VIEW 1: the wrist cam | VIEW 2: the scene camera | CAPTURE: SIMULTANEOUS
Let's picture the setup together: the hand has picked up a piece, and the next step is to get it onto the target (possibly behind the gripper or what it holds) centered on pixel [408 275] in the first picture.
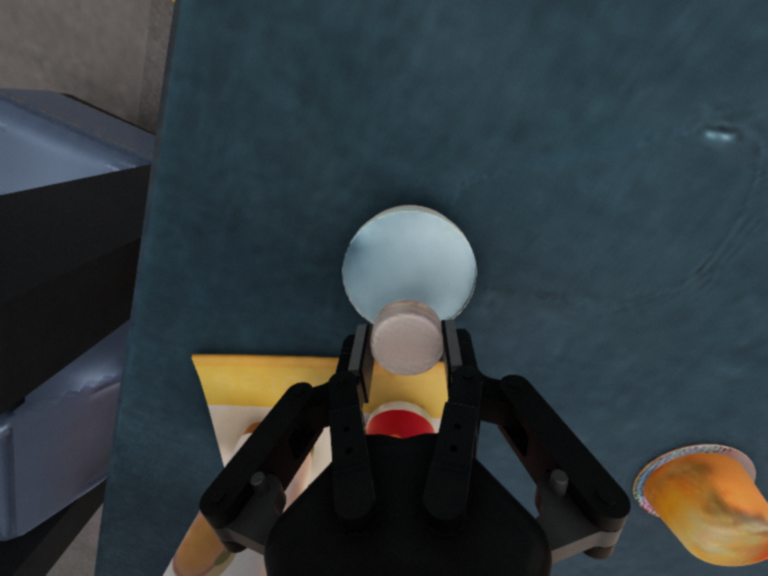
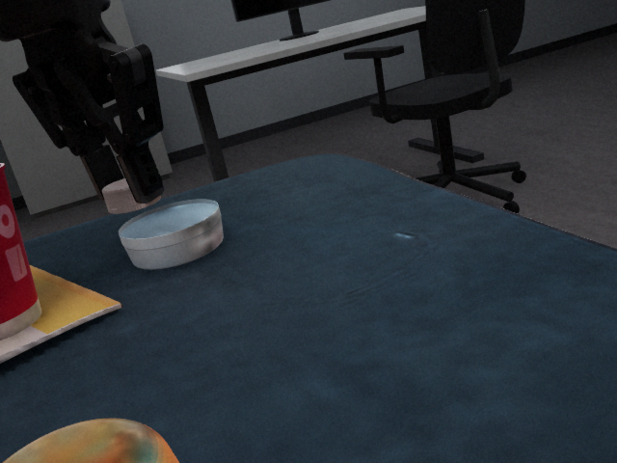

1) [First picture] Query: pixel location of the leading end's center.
(407, 330)

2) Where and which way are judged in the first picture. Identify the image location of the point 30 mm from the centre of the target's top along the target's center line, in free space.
(408, 298)

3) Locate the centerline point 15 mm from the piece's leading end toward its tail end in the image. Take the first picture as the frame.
(406, 344)

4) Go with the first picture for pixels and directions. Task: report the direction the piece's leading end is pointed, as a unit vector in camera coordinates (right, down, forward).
[0.08, -0.42, 0.91]

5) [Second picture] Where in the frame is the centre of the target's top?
(170, 221)

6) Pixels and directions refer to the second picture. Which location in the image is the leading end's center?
(135, 204)

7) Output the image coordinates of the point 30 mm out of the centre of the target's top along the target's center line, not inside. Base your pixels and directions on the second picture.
(158, 185)

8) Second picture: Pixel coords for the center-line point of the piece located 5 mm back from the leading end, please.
(133, 197)

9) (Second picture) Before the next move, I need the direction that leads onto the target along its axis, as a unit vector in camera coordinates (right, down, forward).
[0.21, 0.91, 0.36]

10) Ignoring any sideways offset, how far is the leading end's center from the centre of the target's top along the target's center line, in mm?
23.8 mm

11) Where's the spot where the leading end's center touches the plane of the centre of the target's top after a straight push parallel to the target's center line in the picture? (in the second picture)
(144, 233)

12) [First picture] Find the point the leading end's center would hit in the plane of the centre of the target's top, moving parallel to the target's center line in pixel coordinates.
(407, 309)

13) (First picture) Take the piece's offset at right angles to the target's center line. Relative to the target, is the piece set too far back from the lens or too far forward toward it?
Too far back from the lens, 23.3 mm.

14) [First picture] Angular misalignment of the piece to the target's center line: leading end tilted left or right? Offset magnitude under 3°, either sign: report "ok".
ok

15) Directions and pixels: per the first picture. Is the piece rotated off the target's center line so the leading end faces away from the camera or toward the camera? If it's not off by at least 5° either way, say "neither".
neither

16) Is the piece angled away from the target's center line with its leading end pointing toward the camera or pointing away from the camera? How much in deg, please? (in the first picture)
Away, 0.9°

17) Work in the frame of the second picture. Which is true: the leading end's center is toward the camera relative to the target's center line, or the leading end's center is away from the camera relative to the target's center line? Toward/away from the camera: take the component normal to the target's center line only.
Toward
